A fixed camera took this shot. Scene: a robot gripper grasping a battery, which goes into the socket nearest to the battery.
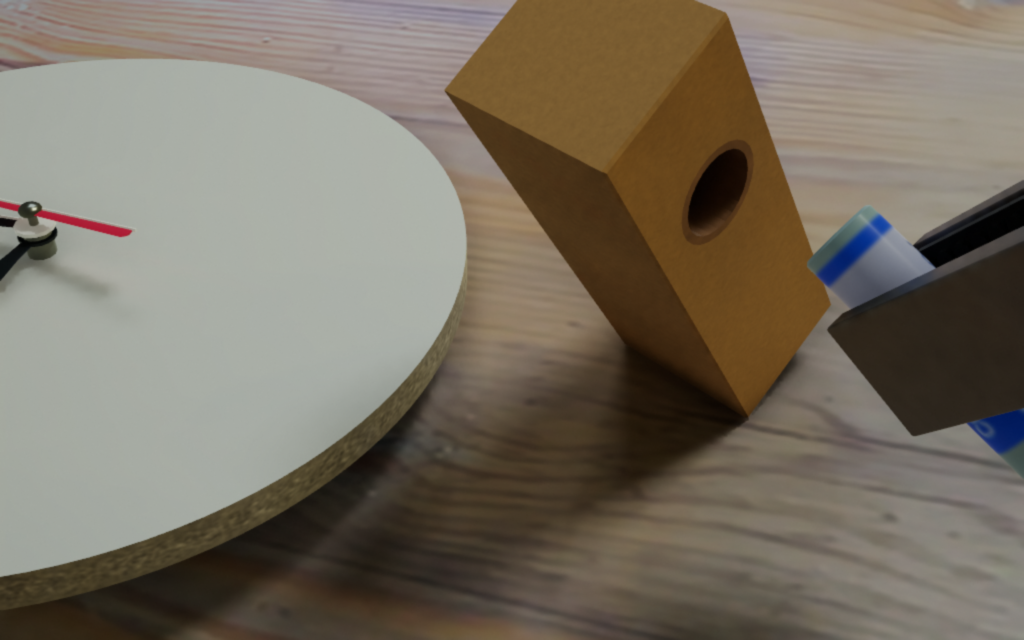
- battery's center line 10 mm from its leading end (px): [881, 277]
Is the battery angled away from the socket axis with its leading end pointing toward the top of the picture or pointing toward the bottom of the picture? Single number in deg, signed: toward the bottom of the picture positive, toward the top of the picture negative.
-18
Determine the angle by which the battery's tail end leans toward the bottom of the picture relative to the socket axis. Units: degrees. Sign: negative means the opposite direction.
+18
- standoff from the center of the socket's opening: 23.9 mm
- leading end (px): [836, 234]
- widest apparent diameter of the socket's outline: 96 px
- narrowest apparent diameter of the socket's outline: 45 px
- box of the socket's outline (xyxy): [687, 148, 747, 236]
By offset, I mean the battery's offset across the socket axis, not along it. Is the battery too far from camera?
No
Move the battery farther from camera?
Yes
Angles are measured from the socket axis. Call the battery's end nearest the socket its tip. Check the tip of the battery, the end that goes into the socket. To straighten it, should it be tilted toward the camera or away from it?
Away from it
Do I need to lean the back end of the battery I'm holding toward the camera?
Yes.
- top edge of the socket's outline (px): [740, 149]
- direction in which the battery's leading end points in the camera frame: [-0.68, -0.71, 0.16]
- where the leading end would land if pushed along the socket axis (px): [718, 177]
